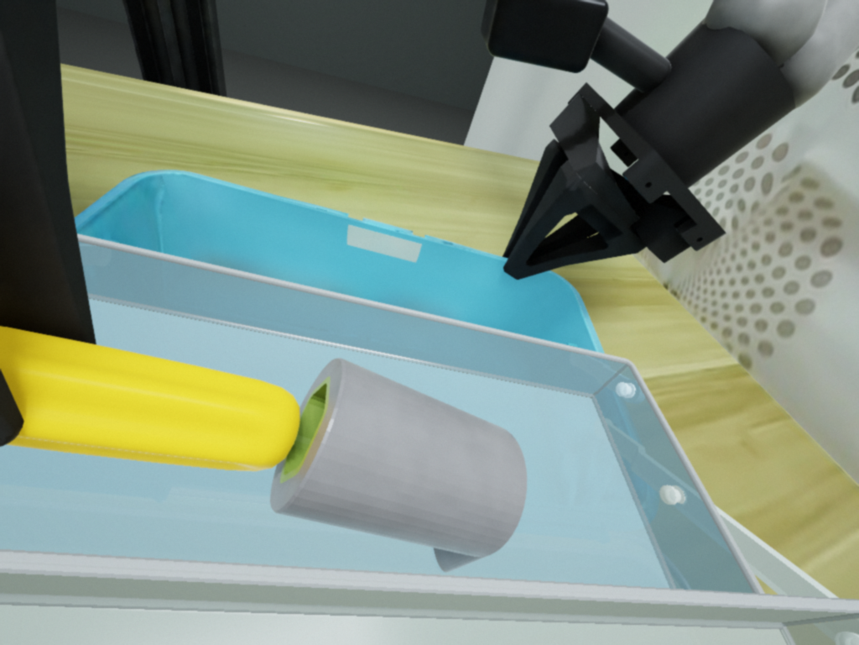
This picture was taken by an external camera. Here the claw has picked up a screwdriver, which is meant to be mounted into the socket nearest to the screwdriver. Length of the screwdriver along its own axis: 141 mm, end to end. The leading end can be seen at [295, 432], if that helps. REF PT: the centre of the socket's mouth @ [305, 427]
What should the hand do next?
Tilt the screwdriver's tail end 8° up in the image, pivoting on its leading end. Shift the screwdriver 0.16 cm up in the image and 0.43 cm closer to the camera. Then slide it straight in.
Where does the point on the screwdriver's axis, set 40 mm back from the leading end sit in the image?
[55, 393]
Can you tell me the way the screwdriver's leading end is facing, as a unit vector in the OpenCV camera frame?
[0.85, 0.30, 0.43]
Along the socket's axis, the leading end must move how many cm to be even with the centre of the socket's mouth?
0.08 cm
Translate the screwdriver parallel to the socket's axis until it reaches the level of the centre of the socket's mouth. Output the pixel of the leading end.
[298, 433]
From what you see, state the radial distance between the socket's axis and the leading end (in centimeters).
0.46 cm
